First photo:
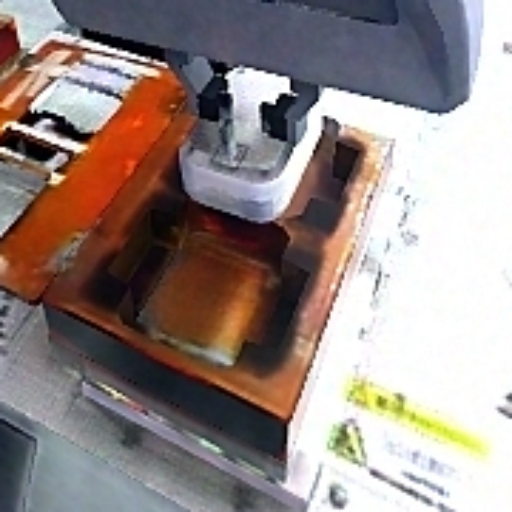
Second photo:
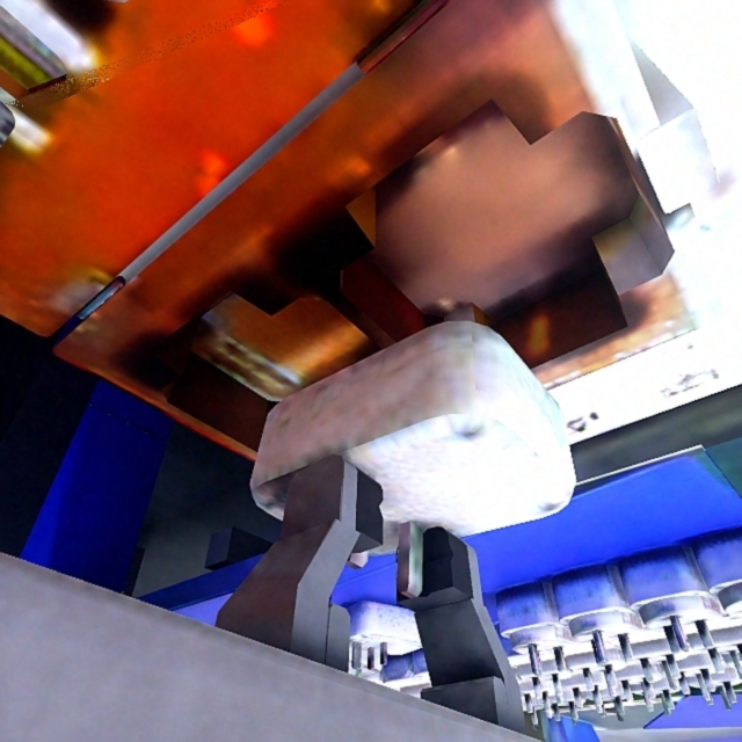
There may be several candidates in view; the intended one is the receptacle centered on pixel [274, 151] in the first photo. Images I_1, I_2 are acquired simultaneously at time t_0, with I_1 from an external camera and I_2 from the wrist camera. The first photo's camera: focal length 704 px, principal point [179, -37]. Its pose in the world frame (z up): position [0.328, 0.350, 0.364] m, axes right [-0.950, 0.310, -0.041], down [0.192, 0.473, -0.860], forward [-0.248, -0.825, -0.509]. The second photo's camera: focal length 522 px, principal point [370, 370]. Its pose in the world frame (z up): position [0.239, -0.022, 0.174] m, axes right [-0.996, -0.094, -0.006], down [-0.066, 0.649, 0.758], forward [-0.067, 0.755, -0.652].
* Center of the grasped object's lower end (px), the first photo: [255, 158]
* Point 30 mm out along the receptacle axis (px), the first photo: [275, 113]
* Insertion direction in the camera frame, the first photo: [0.04, 0.86, 0.51]
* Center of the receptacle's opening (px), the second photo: [502, 273]
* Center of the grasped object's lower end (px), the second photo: [407, 410]
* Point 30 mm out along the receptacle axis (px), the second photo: [520, 346]
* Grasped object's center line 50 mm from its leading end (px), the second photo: [401, 580]
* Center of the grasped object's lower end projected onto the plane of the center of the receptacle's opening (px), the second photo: [404, 335]
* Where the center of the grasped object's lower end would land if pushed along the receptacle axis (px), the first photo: [254, 199]

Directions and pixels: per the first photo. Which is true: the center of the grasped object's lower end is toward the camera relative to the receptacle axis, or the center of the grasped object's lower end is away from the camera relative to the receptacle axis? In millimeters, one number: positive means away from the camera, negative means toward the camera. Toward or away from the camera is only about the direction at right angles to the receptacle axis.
-37.3

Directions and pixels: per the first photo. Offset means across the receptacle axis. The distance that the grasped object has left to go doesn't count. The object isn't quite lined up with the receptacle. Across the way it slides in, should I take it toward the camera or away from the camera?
away

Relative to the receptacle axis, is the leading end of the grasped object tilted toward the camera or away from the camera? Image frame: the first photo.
Away

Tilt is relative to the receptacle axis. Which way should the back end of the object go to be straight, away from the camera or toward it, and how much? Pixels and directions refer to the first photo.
Away from the camera, 1.8 degrees.

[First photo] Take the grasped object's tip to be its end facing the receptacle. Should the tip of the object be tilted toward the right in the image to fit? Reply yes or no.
no

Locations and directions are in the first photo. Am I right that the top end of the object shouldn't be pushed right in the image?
No

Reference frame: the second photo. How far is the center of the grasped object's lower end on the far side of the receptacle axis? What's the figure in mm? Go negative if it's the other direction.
20.1
